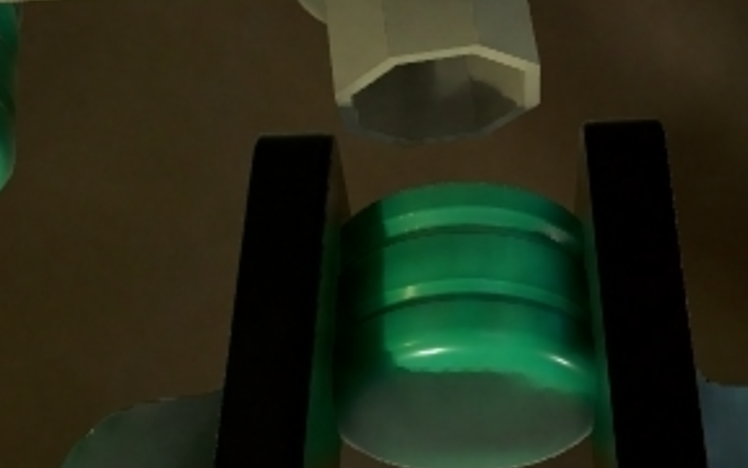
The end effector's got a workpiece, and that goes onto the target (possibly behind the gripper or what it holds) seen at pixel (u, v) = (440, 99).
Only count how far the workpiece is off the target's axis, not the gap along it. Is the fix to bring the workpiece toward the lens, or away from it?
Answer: Toward the lens, 9.4 mm.
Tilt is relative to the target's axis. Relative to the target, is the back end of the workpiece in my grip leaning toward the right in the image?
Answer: No
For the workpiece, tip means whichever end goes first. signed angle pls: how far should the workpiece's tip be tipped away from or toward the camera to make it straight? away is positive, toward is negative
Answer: -13°
